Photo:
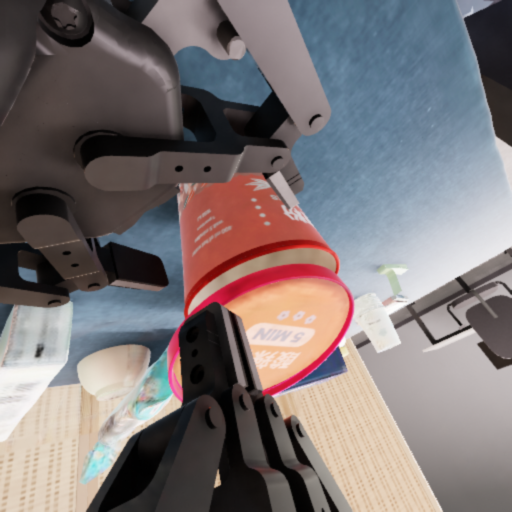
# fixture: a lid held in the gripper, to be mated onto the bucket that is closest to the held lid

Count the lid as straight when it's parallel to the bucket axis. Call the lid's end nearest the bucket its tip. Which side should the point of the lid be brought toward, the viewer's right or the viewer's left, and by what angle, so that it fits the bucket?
The viewer's right, 4.3°

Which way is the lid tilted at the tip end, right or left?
Left

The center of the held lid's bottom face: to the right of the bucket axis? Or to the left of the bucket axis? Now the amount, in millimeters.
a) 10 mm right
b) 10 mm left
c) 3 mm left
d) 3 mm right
b

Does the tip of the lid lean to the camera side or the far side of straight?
It leans to the far side, by 13.8°.

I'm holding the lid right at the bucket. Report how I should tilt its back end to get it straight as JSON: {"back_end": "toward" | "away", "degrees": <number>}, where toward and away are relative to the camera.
{"back_end": "away", "degrees": 13.8}
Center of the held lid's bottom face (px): (263, 334)
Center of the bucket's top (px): (266, 297)
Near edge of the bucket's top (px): (253, 255)
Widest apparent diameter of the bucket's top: 165 px
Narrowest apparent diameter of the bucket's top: 67 px
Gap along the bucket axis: 24 mm
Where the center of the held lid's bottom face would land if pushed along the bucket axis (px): (252, 303)
